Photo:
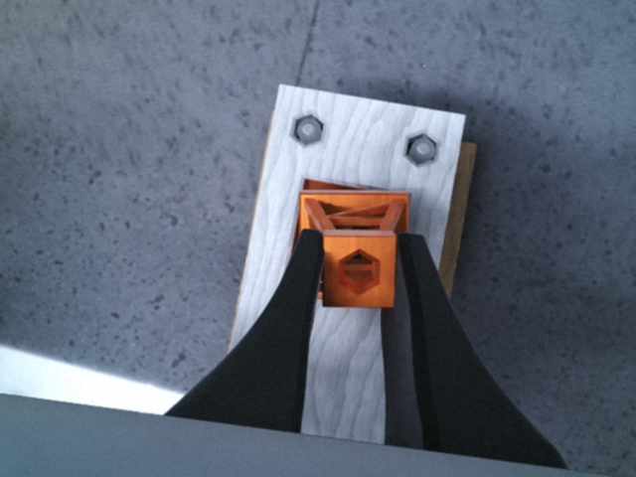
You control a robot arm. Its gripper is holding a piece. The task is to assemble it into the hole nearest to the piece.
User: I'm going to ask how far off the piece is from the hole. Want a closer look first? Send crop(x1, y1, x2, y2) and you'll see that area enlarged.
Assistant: crop(240, 120, 480, 360)
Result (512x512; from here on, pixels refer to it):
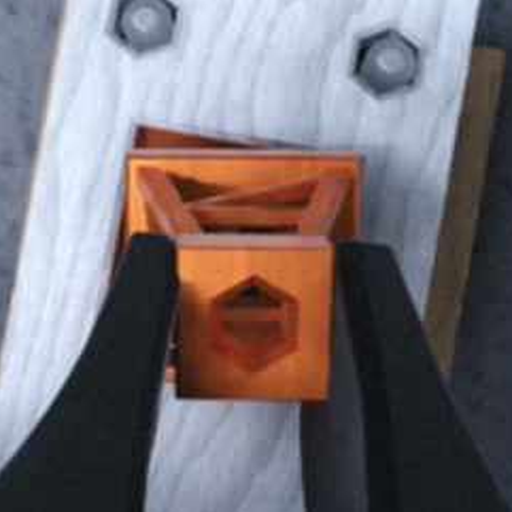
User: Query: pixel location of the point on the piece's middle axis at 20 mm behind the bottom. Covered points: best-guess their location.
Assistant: (245, 288)
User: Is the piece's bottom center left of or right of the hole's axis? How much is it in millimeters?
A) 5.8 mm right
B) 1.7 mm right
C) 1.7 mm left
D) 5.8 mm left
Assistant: B
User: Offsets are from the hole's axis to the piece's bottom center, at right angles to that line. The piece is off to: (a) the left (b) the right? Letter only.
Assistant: b
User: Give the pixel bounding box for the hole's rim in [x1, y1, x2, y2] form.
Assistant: [91, 118, 362, 388]
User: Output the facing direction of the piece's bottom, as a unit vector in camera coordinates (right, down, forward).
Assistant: [0.01, -0.16, 0.99]
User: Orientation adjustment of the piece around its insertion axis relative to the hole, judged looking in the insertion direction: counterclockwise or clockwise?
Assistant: clockwise
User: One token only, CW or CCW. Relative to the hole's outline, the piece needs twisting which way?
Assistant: CW
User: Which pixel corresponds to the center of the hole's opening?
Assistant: (226, 252)
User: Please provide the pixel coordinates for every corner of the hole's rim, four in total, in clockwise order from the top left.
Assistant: (133, 118), (362, 159), (320, 388), (91, 345)
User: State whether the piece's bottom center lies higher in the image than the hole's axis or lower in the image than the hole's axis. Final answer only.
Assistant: lower
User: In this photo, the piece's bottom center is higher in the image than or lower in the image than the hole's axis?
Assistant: lower
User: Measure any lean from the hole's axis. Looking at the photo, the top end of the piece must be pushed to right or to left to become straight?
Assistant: left
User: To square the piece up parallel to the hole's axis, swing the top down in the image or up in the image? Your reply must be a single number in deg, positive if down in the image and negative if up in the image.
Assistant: -12
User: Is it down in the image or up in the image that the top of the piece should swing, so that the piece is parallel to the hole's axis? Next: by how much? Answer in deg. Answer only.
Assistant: 12° up
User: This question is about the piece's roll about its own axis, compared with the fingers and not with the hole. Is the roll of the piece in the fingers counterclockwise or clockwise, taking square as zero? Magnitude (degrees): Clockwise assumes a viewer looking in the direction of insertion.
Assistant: 6° counterclockwise
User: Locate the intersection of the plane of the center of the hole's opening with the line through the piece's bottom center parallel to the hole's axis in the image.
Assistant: (239, 262)
